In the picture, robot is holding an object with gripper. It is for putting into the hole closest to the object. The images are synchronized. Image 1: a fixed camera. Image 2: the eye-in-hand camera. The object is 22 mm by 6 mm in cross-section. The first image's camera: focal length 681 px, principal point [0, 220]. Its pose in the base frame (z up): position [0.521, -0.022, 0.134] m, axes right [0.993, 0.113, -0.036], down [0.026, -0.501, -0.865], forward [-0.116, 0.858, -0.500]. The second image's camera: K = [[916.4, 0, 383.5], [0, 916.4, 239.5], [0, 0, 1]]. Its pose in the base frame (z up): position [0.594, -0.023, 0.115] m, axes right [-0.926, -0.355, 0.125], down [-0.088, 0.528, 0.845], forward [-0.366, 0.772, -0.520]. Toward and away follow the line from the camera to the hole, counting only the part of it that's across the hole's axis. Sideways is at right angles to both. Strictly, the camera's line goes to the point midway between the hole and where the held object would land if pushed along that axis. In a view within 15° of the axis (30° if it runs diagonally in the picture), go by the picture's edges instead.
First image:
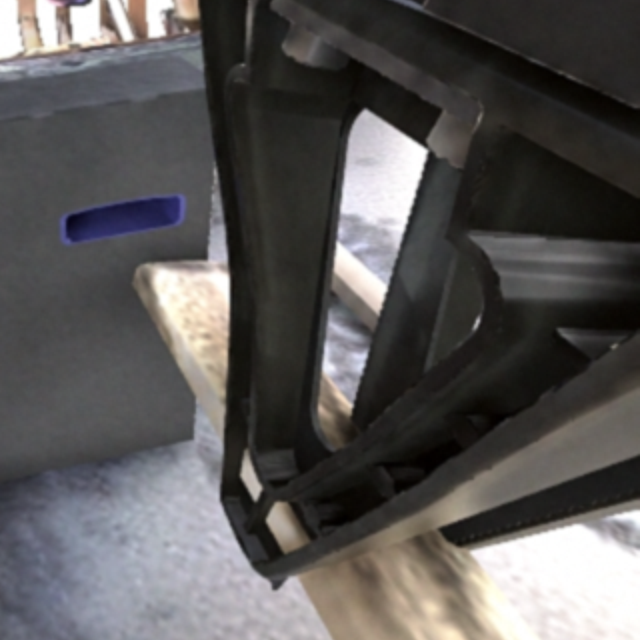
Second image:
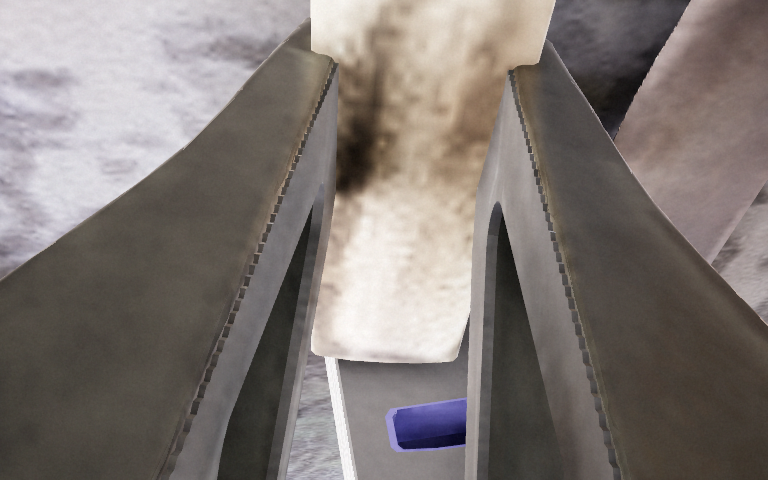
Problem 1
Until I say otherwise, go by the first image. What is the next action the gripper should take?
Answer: Tilt the object's tail end 2 deg toward the camera, pivoting on its leading end. Twist it 12 deg counterclockwise, as seen from its tail end. Shift the object 3.5 mm left and 16.2 mm toward the camera. Then guide it straight in.

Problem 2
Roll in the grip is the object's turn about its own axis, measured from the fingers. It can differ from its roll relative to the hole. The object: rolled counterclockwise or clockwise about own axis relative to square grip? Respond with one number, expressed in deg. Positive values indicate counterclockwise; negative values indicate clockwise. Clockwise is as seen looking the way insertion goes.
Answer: 3
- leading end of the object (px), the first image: [186, 273]
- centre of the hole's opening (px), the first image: [123, 218]
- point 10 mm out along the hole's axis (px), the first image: [142, 245]
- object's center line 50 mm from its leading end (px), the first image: [334, 490]
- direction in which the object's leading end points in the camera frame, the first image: [-0.18, -0.53, 0.83]
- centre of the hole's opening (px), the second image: [469, 421]
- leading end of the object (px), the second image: [384, 344]
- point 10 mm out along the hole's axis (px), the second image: [480, 395]
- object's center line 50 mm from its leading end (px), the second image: [414, 120]
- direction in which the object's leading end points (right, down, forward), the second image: [-0.06, 0.57, 0.82]
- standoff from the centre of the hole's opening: 4.9 mm
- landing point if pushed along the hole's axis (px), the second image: [382, 358]
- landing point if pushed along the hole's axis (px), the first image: [176, 260]

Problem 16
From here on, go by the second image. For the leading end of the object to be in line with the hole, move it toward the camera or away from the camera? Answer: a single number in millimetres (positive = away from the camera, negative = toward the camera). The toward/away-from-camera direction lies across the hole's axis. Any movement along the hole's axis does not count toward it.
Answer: -6.1

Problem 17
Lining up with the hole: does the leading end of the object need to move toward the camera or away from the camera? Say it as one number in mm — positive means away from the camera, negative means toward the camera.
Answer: -6.1
